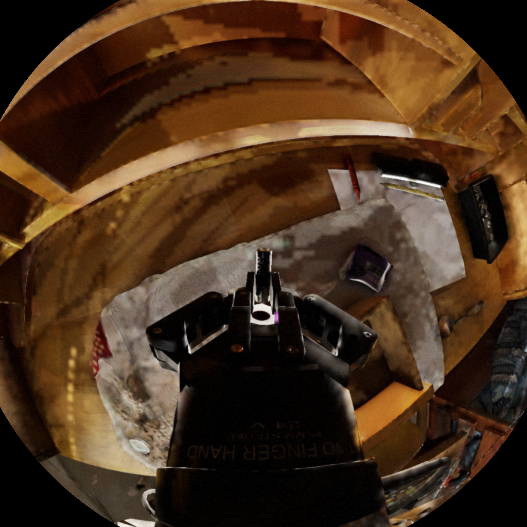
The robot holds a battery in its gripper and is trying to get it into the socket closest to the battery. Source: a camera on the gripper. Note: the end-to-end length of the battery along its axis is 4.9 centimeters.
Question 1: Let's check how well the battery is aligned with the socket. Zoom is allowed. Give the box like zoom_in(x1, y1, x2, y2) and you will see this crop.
zoom_in(220, 230, 320, 330)
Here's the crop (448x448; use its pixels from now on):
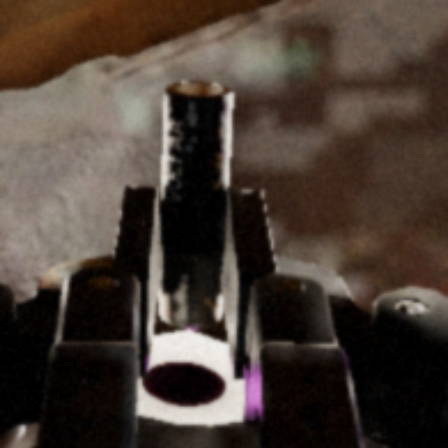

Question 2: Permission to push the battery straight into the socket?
Not yet. Shift the battery 2 mm farther from the camera. Then slide it straight in.
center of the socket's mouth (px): (184, 383)
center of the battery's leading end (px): (189, 319)
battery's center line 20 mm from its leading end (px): (196, 231)
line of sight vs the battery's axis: 63°
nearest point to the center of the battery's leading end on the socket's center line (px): (190, 316)
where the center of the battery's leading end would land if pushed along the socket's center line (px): (183, 387)
